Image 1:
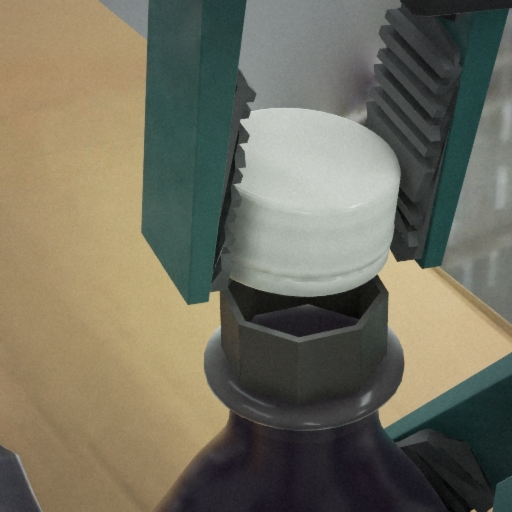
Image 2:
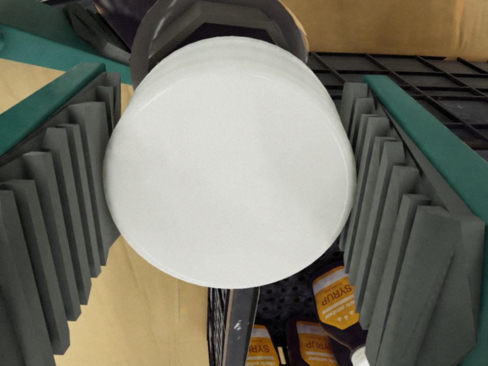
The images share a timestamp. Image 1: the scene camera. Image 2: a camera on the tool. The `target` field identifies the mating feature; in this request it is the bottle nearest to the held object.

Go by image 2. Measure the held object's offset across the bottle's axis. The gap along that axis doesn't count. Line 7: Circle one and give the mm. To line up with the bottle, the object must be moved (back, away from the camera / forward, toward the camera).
Forward, toward the camera, 5 mm
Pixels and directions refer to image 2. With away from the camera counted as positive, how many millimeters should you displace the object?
-5 mm
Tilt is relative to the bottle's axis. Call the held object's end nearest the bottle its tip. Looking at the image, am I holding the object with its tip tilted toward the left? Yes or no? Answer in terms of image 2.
No
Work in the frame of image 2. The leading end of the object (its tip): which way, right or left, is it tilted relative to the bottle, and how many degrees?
Right, 6°
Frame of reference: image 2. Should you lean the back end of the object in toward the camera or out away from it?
away
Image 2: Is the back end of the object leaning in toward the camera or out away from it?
toward
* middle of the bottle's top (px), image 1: [303, 288]
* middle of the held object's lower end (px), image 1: [291, 240]
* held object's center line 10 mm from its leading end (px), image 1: [297, 195]
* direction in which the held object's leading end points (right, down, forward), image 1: [-0.10, 0.82, 0.56]
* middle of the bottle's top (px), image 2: [228, 99]
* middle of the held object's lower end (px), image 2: [232, 142]
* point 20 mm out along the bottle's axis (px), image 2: [239, 143]
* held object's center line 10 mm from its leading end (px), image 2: [231, 167]
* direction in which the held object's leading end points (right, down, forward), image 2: [0.00, -0.49, 0.87]
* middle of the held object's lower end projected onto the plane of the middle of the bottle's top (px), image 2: [228, 125]
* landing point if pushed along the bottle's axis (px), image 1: [290, 273]
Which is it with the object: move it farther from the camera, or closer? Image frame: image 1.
Move it closer to the camera, 5 mm.
